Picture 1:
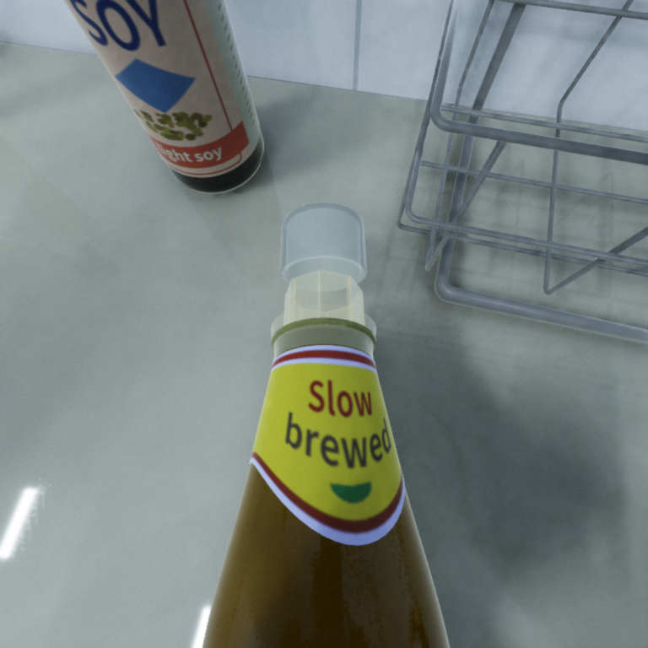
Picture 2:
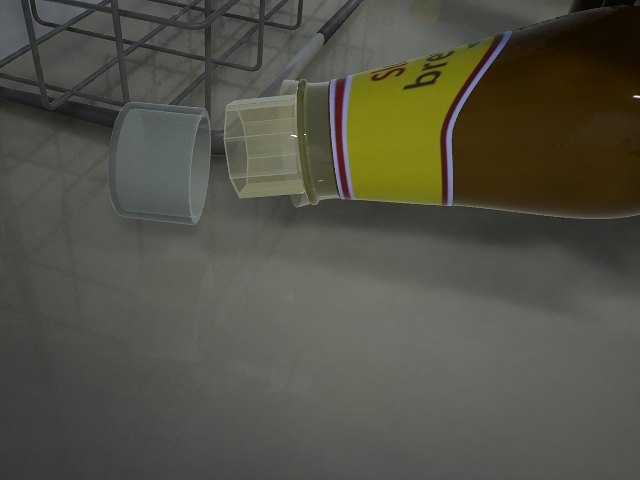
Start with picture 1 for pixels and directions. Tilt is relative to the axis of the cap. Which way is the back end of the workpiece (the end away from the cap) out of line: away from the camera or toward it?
Toward it
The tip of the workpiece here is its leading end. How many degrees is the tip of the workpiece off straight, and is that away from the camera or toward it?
13°, away from the camera
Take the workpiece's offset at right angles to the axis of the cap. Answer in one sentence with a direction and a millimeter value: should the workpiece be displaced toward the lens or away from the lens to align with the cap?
It should be displaced 6.8 mm away from the lens.
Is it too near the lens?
Yes
